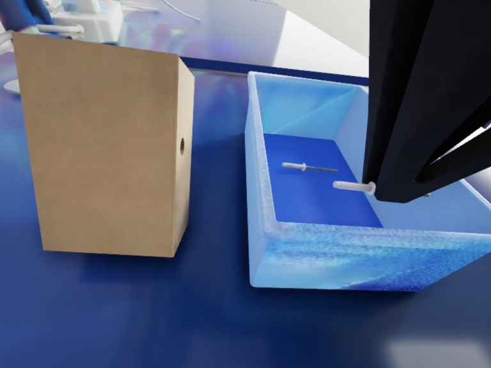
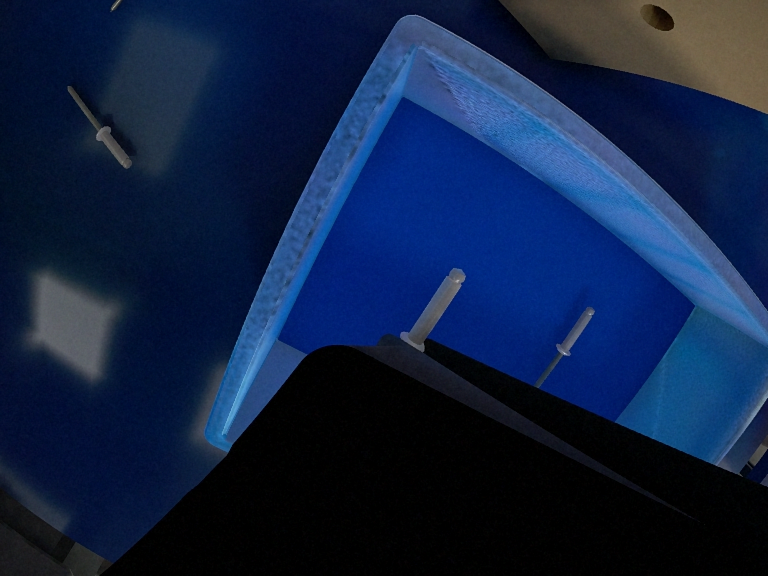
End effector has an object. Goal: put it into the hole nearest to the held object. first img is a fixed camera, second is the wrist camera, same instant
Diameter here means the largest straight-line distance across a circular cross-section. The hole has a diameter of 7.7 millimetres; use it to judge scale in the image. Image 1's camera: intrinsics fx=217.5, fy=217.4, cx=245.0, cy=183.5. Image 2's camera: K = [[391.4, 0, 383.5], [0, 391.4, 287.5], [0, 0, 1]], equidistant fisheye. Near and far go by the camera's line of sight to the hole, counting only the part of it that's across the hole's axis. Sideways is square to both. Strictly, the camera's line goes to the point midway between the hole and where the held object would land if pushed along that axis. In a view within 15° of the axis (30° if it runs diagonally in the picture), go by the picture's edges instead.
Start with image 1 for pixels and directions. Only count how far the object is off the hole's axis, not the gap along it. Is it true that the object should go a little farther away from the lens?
Yes
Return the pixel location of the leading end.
(333, 184)
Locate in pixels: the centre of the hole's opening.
(182, 147)
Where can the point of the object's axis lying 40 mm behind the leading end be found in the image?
(417, 193)
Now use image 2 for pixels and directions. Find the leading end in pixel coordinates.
(461, 269)
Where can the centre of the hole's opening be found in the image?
(657, 17)
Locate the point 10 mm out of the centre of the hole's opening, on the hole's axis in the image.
(641, 51)
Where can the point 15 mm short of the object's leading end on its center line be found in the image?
(419, 332)
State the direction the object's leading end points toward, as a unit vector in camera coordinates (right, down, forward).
[0.50, -0.82, -0.28]
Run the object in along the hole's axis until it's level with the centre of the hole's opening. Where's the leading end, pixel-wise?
(613, 3)
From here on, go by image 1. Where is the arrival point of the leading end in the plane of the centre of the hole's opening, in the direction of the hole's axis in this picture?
(179, 170)
